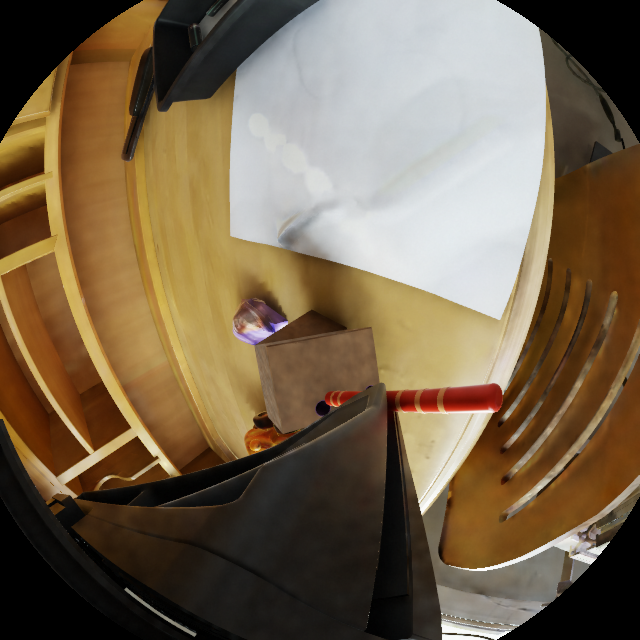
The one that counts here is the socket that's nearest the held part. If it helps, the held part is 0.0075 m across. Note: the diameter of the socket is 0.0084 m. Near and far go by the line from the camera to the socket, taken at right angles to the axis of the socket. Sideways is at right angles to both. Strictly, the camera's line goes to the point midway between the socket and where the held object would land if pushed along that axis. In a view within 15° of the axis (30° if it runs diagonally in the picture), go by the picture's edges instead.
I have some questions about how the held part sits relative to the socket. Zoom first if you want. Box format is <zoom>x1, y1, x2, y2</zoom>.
<zoom>270, 320, 370, 420</zoom>
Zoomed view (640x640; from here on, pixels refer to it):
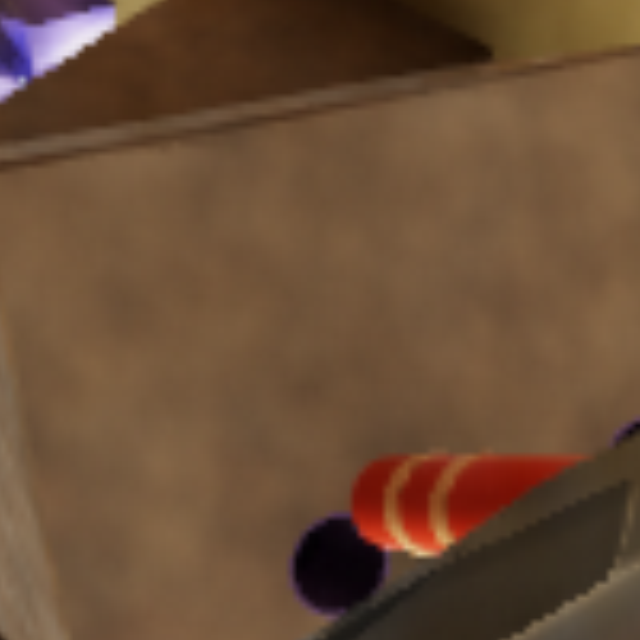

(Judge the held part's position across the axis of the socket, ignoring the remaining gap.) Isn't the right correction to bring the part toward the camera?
No

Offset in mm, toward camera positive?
4 mm

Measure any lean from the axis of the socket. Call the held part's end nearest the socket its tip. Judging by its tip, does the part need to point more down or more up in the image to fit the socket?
up

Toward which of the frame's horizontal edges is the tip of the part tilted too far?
Toward the bottom edge

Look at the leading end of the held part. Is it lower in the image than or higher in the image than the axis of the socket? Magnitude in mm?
higher, 6 mm

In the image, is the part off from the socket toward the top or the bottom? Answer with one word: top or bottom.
top
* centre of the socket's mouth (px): (339, 565)
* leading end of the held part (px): (384, 501)
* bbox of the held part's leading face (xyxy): [343, 455, 425, 547]
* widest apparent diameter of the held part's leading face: 92 px
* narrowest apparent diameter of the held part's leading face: 82 px
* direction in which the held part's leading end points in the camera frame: [-0.43, 0.24, 0.87]
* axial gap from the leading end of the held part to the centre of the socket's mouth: 10 mm
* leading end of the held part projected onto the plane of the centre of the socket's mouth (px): (331, 479)
